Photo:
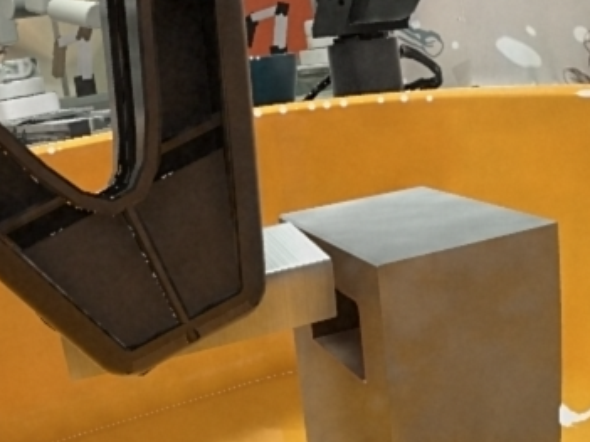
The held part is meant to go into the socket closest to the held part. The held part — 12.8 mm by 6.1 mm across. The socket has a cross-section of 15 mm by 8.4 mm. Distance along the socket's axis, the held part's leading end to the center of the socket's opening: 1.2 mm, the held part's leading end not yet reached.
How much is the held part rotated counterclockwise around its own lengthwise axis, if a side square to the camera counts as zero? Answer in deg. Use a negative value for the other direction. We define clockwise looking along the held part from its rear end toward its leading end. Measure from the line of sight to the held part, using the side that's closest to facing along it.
-24.9
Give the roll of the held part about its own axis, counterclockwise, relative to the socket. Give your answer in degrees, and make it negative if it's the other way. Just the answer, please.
-8.3
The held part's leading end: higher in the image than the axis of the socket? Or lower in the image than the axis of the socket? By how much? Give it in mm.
Higher, 6.3 mm
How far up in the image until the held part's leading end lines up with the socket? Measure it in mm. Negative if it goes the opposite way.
-6.3
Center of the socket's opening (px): (333, 322)
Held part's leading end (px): (311, 265)
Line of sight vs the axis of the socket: 71.5 degrees
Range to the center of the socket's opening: 8.5 cm
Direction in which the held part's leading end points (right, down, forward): [0.96, -0.21, 0.16]
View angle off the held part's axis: 72.8 degrees
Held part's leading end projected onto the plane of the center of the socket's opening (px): (322, 263)
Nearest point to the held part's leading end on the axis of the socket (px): (322, 325)
